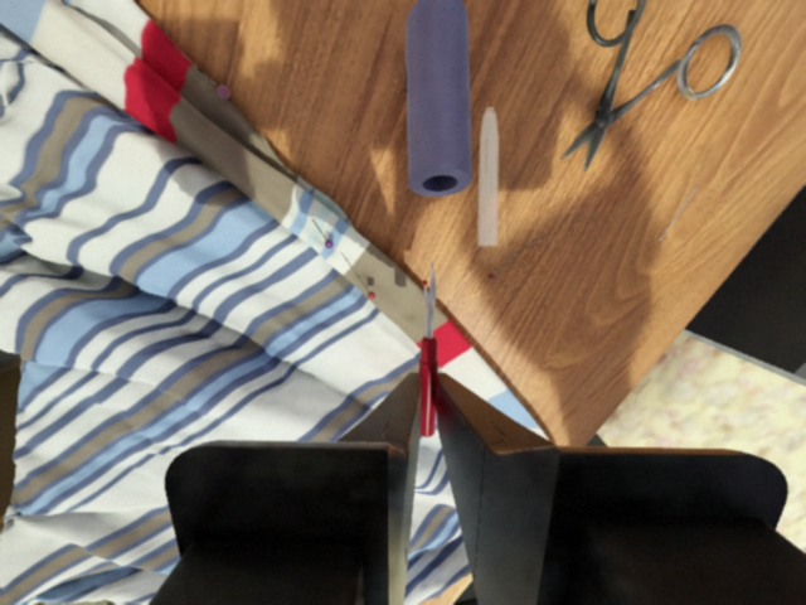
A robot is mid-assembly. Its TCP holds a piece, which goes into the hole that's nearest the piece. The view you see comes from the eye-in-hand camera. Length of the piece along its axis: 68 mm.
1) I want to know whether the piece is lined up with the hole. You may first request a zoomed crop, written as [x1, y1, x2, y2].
[270, 160, 540, 430]
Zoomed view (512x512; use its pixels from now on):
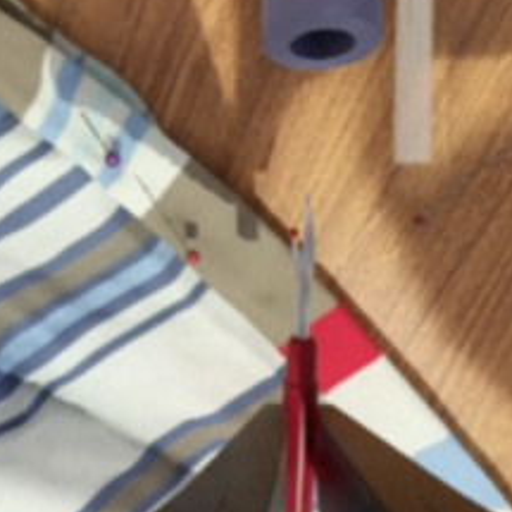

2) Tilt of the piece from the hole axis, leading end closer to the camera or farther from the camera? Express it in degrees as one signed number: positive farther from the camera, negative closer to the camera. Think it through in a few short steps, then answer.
If it were straight, the piece would be seen about 80° from end-on
It's seen about 95° from end-on
Its rear end leans 95 - 80 = 15° farther from the camera, so its leading end points closer to the camera
So: -15

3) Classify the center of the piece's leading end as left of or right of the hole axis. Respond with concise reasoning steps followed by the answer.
Leading end at (307, 191), hole at (321, 45)
Gap along the axis ≈ 25.5 mm
Pushed straight in, it lands at (304, 50)
Its miss has a component of 17.3 px left
Scale that way ≈ 5.61 px/mm
Offset = 17.3 / 5.61 = 3.1 mm
So: Left

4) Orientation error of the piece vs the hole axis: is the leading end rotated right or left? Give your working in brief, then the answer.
Leading end at (307, 191)
50 mm back along its center line: (299, 440)
If it were straight, that would be at (313, 471)
The difference has a component of 14.8 px left
At about 5.27 px/mm, that's 14.8 / 5.27 = 2.8 mm
Its rear end leans asin(2.8 / 50) = 3° that way, so its leading end points right
So: Right
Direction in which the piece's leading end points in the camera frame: [0.01, -0.97, -0.23]
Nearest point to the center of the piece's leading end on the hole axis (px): (324, 189)
